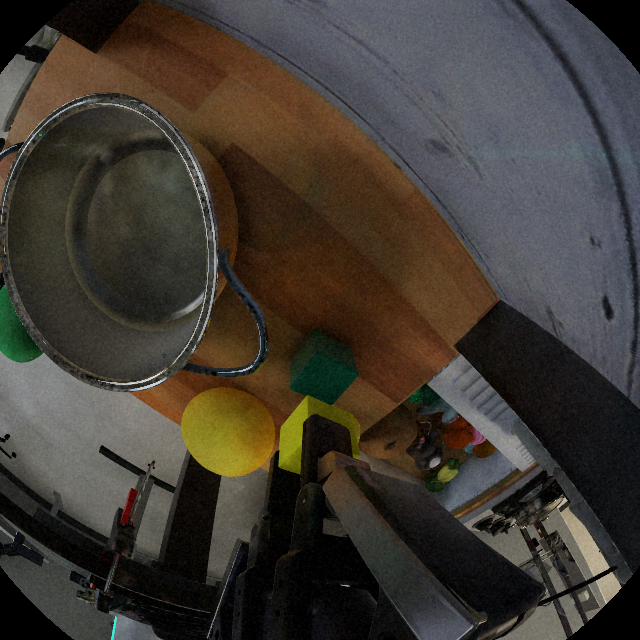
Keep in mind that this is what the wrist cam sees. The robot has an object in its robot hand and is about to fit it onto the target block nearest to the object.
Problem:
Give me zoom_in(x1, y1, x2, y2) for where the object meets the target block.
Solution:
zoom_in(240, 350, 410, 520)
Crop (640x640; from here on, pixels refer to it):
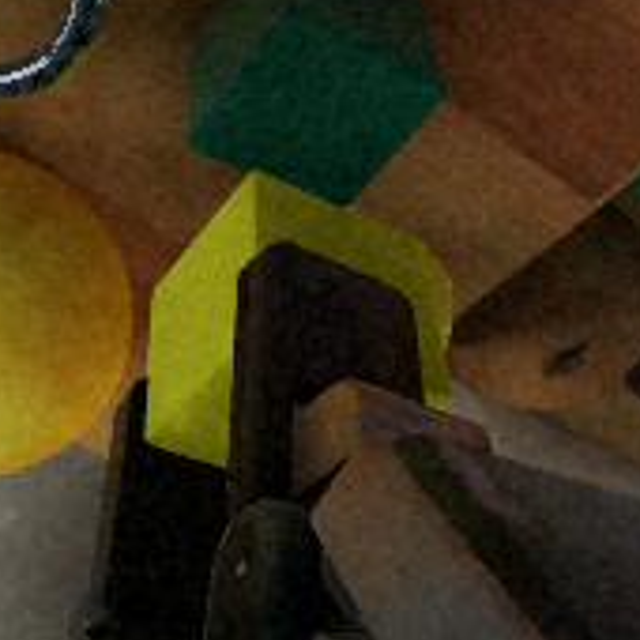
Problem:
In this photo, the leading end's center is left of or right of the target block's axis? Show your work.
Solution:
Leading end at (287, 267), target block at (317, 122)
Gap along the axis ≈ 16.0 mm
Pushed straight on, it lands at (281, 194)
Its miss has a component of 43.5 px left
Scale that way ≈ 6.55 px/mm
Offset = 43.5 / 6.55 = 6.6 mm
Answer: Left
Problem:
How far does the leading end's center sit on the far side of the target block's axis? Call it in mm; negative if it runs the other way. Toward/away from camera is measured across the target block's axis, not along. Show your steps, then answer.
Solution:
Leading end at (287, 267), target block at (317, 122)
Gap along the axis ≈ 16.0 mm
Pushed straight on, it lands at (281, 194)
Its miss has a component of 67.6 px away from the camera
Scale that way ≈ 4.9 px/mm
Offset = 67.6 / 4.9 = 13.8 mm
Answer: 13.8
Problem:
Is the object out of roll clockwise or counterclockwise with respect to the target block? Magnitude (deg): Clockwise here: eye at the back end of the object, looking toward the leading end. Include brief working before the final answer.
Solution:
Across its leading end, its midline runs from (199, 230) to (369, 299)
Matched to the target block, that would run from (199, 229) to (369, 300)
So it's rolled about 0°
Answer: 0°
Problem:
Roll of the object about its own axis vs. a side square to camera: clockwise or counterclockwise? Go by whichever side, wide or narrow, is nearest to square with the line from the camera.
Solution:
Clockwise
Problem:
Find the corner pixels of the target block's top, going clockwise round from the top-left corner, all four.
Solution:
(288, 9), (454, 93), (342, 218), (182, 149)
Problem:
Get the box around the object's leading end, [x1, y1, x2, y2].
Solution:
[150, 164, 427, 352]
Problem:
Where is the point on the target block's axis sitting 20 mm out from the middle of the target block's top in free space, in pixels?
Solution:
(329, 214)
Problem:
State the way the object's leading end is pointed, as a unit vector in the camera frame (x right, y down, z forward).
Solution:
[-0.04, -0.43, 0.90]
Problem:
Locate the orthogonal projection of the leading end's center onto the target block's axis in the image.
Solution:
(327, 194)
